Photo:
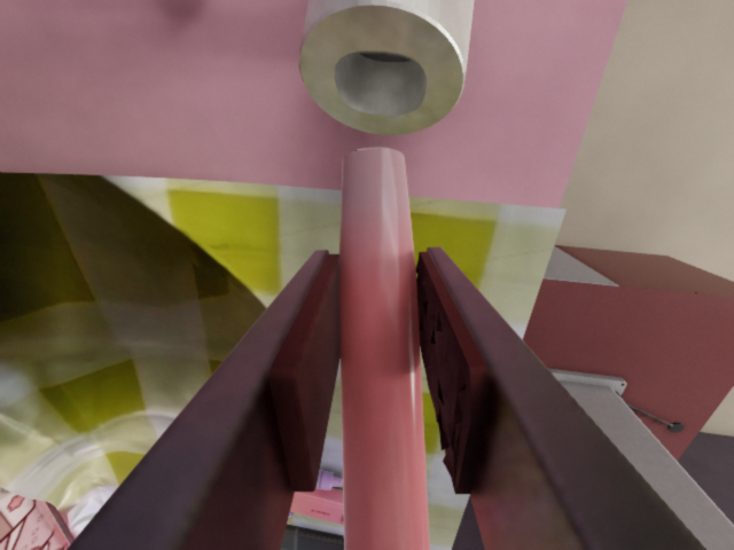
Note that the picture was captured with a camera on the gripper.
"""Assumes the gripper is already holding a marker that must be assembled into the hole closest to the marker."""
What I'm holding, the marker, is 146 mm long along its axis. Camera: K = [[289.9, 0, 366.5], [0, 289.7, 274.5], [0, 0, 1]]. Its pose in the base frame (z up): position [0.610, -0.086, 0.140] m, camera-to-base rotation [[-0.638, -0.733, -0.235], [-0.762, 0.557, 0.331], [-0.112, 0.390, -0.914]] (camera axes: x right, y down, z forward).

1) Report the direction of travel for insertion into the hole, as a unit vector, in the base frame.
[0.61, -0.62, -0.50]
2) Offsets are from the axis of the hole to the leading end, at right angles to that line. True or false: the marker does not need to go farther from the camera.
True
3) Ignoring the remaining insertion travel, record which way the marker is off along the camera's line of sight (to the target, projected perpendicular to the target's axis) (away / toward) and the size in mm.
Away, 6 mm
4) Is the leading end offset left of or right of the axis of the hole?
right
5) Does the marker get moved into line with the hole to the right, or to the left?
left
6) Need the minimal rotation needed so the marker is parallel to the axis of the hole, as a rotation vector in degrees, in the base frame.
[-3, 4, -9]
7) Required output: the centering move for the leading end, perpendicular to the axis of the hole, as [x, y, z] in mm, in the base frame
[2.3, -1.9, 5.1]
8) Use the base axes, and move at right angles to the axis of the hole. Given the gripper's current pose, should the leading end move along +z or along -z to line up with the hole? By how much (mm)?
+z, 5 mm
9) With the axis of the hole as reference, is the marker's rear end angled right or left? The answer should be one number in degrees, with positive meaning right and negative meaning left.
10
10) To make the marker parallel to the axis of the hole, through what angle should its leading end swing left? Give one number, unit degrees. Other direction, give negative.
-10
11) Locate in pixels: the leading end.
(373,157)
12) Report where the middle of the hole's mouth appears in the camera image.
(380,87)
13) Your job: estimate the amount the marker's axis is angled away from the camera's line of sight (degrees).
62 deg
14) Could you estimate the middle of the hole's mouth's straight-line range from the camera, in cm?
8.5 cm
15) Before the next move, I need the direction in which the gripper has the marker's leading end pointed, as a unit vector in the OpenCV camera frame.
[-0.03, -0.99, 0.11]
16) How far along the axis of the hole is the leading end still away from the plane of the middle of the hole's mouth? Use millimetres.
15 mm
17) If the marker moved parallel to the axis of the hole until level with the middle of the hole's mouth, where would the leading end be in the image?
(381,104)
